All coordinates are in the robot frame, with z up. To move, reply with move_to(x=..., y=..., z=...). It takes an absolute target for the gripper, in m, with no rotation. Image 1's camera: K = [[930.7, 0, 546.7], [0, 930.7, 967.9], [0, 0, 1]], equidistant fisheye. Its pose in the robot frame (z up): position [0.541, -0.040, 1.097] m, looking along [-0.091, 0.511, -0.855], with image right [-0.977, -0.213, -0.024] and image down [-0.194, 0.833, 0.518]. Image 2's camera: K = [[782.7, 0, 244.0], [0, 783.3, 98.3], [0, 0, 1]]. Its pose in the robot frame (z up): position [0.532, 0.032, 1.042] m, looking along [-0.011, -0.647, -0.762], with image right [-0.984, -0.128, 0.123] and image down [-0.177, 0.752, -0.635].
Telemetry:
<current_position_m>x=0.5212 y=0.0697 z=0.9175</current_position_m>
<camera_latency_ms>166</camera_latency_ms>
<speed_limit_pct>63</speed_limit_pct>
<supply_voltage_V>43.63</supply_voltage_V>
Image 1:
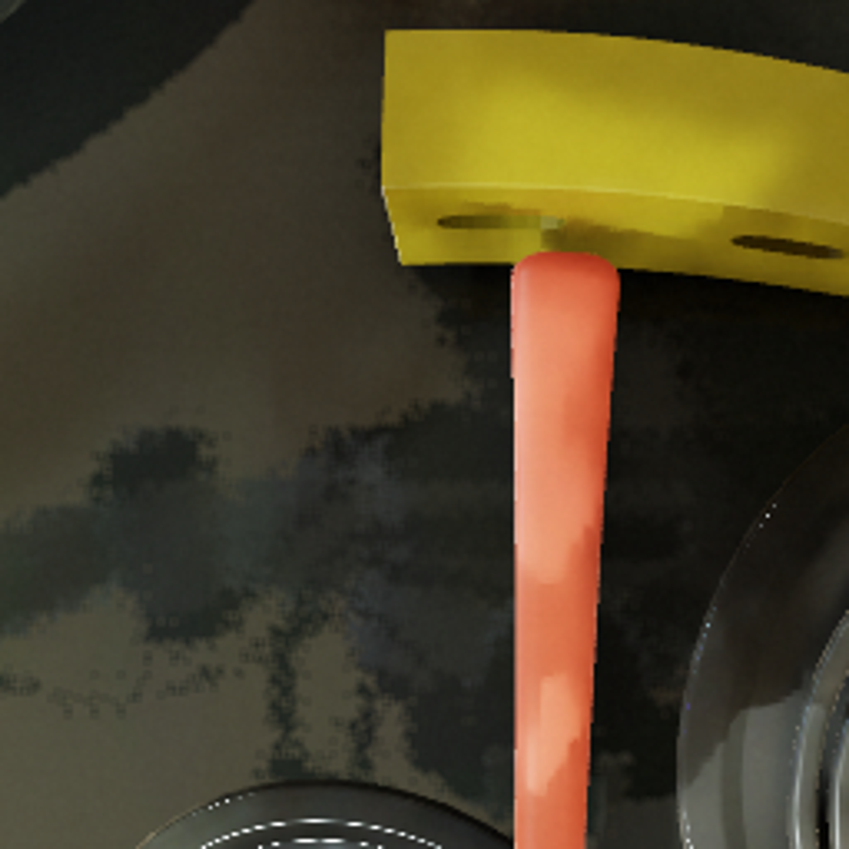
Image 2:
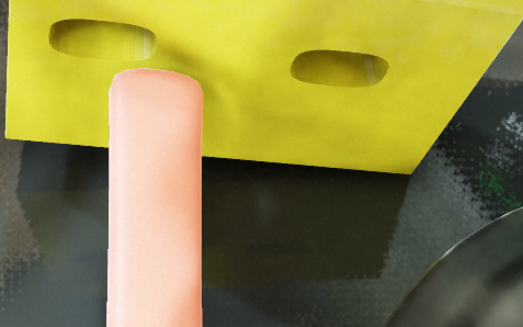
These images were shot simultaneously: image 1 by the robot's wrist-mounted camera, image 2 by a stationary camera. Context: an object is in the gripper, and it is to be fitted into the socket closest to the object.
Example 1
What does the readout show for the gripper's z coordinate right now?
0.9175 m

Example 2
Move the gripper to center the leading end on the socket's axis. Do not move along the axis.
move_to(x=0.5328, y=0.0720, z=0.9222)
